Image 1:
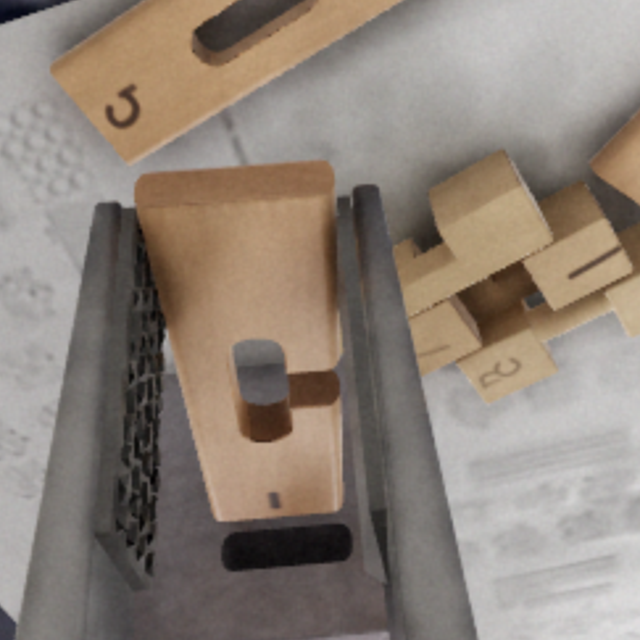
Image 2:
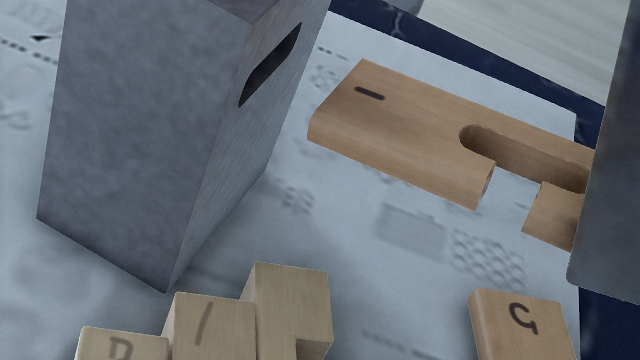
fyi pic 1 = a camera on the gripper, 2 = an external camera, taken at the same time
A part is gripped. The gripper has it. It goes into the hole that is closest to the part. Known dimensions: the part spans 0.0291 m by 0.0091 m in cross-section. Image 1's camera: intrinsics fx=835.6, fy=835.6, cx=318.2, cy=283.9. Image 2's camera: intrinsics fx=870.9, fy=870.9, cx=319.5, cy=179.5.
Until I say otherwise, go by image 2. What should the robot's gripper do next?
Tilt the part's back end 6 deg toward the bottom of the picture and 8 deg further from the camera, pivoting on its leading end. Then guide it straight in.
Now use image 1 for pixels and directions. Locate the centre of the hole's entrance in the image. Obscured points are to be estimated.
(286,546)
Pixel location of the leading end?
(277,499)
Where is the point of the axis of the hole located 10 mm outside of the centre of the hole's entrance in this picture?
(281,519)
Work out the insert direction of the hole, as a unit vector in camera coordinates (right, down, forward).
[0.09, 0.80, 0.59]
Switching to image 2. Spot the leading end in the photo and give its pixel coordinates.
(335,97)
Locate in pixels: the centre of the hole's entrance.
(271,63)
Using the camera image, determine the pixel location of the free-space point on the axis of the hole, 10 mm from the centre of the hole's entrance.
(308,83)
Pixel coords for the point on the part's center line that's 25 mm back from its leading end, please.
(435,138)
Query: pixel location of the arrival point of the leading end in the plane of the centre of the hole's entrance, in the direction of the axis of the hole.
(271,62)
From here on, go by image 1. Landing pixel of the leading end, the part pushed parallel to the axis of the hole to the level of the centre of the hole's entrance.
(286,547)
